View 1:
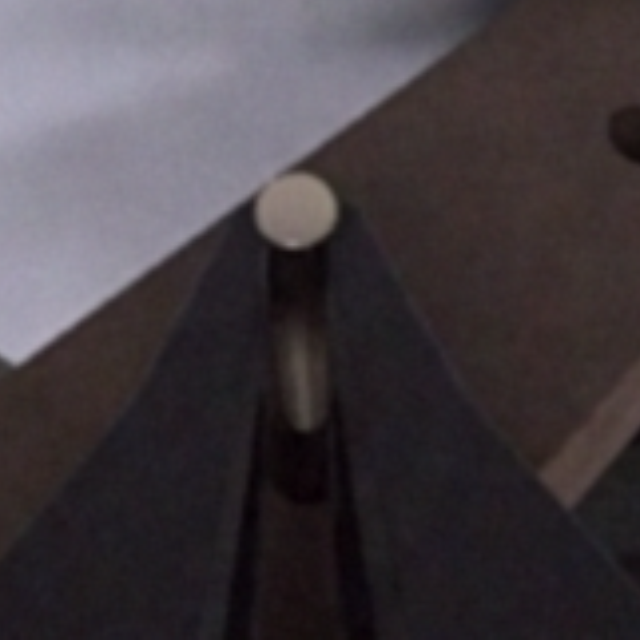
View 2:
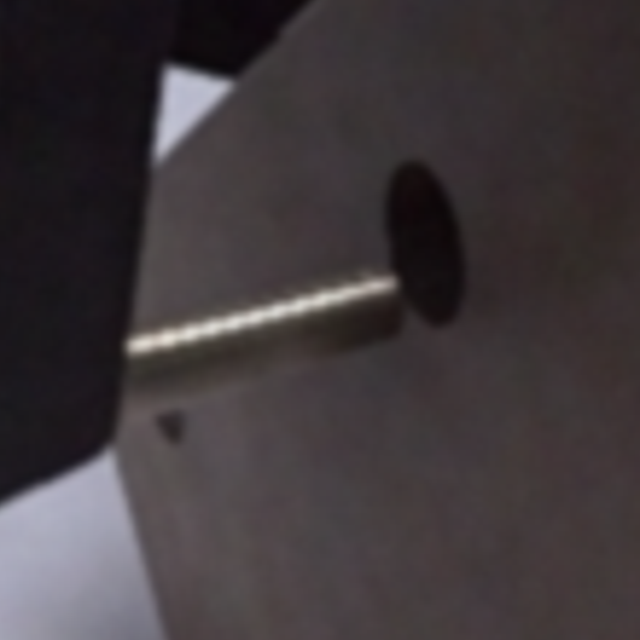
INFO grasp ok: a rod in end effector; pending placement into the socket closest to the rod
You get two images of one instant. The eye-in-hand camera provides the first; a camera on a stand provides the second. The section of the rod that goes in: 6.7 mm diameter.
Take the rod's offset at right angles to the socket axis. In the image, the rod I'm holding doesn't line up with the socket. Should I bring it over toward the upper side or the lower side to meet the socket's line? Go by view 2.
upper
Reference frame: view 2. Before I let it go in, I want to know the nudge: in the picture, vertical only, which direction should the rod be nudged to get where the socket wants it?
Up
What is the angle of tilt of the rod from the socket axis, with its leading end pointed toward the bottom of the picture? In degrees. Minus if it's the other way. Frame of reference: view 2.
0
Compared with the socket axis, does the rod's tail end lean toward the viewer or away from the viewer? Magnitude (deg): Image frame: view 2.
away, 1°
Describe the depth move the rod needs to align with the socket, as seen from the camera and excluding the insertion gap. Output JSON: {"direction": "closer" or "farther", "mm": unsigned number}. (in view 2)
{"direction": "closer", "mm": 1.8}
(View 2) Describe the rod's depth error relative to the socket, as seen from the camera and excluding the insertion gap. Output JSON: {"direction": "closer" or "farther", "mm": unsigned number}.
{"direction": "farther", "mm": 1.8}
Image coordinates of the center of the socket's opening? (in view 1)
(307, 448)
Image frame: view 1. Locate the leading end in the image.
(305, 408)
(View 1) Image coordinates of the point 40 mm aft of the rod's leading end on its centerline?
(296, 209)
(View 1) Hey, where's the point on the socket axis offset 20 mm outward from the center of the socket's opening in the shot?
(299, 364)
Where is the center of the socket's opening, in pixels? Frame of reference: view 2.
(423, 245)
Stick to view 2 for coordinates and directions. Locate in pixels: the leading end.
(390, 299)
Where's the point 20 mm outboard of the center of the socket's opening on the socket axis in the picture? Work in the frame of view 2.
(139, 327)
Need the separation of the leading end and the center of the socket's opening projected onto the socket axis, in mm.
2.3 mm
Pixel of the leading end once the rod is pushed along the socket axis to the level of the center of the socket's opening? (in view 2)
(422, 290)
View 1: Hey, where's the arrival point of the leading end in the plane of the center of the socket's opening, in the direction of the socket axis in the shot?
(306, 417)
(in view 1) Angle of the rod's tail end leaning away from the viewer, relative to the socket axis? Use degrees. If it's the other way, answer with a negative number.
0
